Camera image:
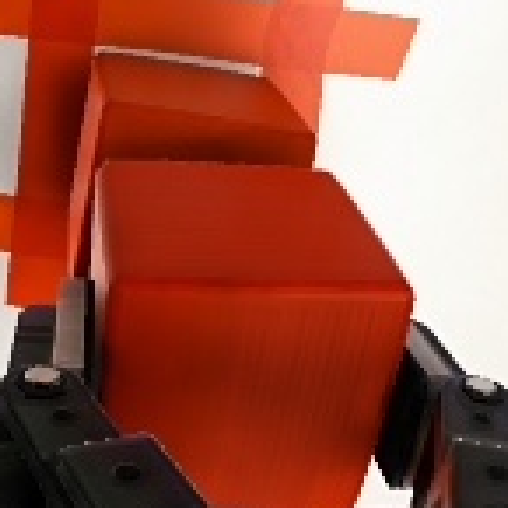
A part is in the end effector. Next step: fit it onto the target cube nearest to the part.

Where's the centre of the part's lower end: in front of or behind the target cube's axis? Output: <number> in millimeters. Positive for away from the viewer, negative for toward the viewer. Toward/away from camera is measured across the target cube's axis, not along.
5.6
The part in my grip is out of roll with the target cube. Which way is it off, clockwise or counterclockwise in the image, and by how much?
Counterclockwise, by 7°.
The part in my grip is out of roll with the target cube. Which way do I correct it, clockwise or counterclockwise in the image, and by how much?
Clockwise, by 7°.
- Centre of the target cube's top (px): [192, 222]
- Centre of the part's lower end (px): [207, 271]
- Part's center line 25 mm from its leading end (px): [224, 334]
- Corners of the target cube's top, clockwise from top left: [102, 100], [322, 136], [268, 328], [67, 302]
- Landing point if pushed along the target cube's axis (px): [199, 243]
